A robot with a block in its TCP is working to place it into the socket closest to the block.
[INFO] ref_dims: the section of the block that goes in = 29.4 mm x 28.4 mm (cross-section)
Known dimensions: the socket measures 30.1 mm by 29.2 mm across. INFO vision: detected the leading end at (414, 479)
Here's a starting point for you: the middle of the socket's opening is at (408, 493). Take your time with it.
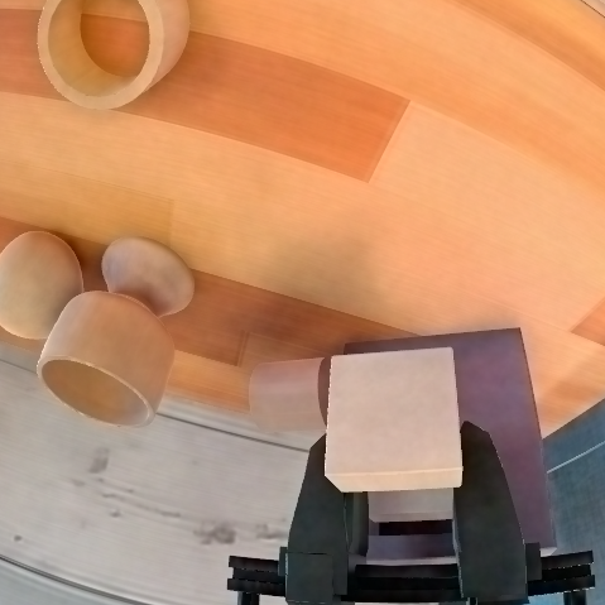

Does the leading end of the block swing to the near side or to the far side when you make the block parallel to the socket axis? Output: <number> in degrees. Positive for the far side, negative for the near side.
-5.9

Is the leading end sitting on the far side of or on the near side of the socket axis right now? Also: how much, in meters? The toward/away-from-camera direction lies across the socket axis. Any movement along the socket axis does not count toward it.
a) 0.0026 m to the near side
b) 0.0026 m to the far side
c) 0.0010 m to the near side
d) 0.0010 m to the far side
b

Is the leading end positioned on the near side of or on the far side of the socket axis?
Far side

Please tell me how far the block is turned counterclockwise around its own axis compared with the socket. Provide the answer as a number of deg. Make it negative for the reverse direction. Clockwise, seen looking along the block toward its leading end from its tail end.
+0.5

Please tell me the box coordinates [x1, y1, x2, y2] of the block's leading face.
[373, 437, 458, 522]

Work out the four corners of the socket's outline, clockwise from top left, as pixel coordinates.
(368, 456), (448, 451), (451, 533), (365, 535)

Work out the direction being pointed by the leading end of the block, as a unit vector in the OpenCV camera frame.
[0.12, 0.52, 0.84]

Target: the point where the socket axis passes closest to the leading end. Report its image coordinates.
(406, 490)

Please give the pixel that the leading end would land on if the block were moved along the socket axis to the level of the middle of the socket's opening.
(415, 483)
